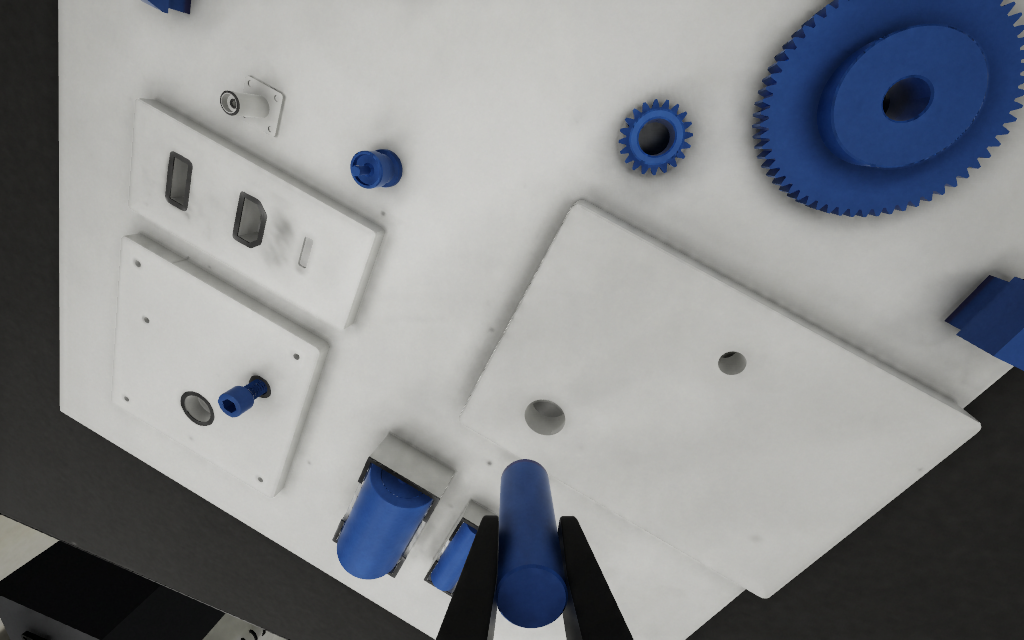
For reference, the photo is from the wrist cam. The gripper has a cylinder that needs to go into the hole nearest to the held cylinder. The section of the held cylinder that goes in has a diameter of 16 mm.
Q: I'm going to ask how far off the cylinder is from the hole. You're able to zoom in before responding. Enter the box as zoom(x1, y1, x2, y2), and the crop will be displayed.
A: zoom(380, 290, 690, 600)
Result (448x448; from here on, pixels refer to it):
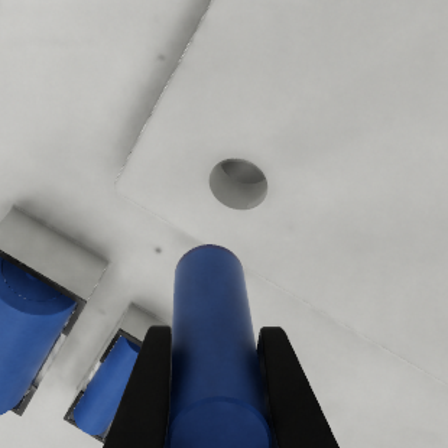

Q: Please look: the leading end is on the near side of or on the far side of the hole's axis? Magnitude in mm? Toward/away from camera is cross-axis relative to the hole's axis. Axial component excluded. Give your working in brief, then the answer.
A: Leading end at (209, 275), hole at (238, 184)
Gap along the axis ≈ 38.2 mm
Pushed straight in, it lands at (238, 184)
Its miss has a component of 0.2 px to the near side
Scale that way ≈ 2.95 px/mm
Offset = 0.2 / 2.95 = 0.1 mm
=> near side, 0.1 mm

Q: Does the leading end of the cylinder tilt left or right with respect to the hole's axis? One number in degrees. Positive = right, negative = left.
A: -11

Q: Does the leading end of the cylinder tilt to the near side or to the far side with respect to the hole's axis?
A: far side
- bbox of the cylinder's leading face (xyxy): [174, 243, 243, 307]
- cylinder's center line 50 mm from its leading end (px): (220, 443)
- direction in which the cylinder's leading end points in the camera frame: [-0.01, -0.15, 0.99]
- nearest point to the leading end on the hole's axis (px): (208, 275)
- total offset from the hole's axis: 0.2 mm
